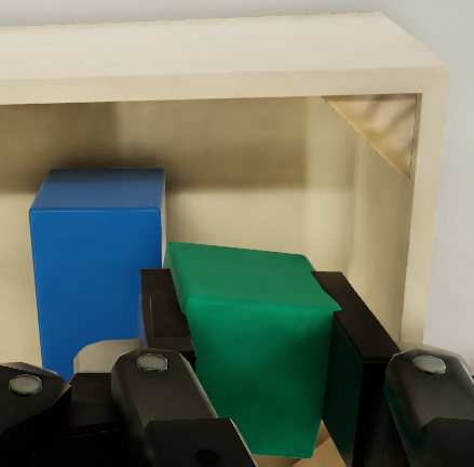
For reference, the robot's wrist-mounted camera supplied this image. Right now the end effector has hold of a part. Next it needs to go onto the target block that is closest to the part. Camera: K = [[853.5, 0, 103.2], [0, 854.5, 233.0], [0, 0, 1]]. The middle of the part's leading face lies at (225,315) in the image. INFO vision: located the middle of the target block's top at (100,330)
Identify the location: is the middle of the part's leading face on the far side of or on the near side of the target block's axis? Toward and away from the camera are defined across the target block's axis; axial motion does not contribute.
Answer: near side
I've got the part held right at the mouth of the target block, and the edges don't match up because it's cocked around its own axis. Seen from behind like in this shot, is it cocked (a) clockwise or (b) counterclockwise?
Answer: a
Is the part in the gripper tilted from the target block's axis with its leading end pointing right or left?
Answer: left
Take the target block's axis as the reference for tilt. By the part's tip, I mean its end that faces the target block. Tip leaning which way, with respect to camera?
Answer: Away from the camera.
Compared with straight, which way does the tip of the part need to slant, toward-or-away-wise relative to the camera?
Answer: Toward the camera
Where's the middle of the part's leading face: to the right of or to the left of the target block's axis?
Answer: right
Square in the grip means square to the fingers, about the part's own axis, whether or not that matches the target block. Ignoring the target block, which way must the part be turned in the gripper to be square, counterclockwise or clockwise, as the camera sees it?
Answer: It must be turned counterclockwise in the gripper.
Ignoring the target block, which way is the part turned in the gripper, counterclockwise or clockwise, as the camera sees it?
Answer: It's turned clockwise in the gripper.
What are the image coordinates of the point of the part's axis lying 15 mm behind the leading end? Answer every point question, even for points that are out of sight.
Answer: (238,348)
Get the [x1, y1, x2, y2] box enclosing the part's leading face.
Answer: [145, 239, 307, 385]
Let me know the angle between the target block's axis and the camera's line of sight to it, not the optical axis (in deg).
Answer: 30
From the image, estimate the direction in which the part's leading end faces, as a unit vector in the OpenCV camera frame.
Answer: [-0.04, -0.33, 0.94]
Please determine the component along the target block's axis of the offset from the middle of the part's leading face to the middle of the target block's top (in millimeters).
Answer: 13.0
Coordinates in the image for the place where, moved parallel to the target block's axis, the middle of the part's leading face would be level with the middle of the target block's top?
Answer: (224,287)
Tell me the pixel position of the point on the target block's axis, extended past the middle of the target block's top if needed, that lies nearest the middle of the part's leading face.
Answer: (92,360)
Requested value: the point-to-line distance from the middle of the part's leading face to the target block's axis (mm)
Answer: 30.7
